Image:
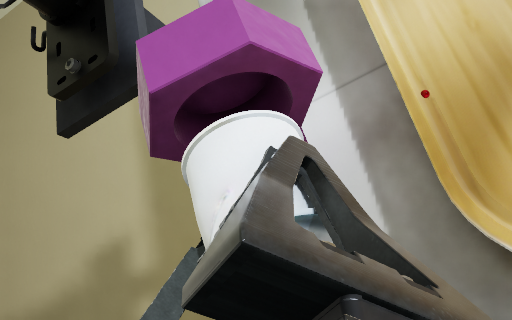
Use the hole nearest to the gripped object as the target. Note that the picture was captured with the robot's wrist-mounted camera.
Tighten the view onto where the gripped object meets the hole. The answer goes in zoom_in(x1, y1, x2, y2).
zoom_in(140, 0, 360, 220)
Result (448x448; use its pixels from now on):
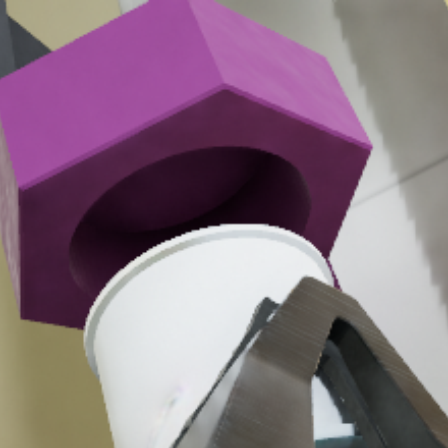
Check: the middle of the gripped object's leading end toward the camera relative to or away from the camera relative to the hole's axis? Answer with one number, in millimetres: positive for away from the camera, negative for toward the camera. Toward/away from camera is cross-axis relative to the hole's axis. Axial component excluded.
-5.0
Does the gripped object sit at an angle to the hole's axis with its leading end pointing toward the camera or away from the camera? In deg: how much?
Away, 8°
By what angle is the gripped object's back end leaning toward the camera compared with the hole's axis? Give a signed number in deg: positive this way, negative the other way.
+8
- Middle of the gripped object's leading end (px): (210, 318)
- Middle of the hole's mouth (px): (192, 237)
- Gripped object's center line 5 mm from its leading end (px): (217, 338)
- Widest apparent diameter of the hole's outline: 252 px
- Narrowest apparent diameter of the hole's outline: 150 px
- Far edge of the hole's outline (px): (215, 300)
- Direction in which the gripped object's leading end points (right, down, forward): [-0.29, -0.73, 0.61]
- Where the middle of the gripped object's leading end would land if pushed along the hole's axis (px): (177, 227)
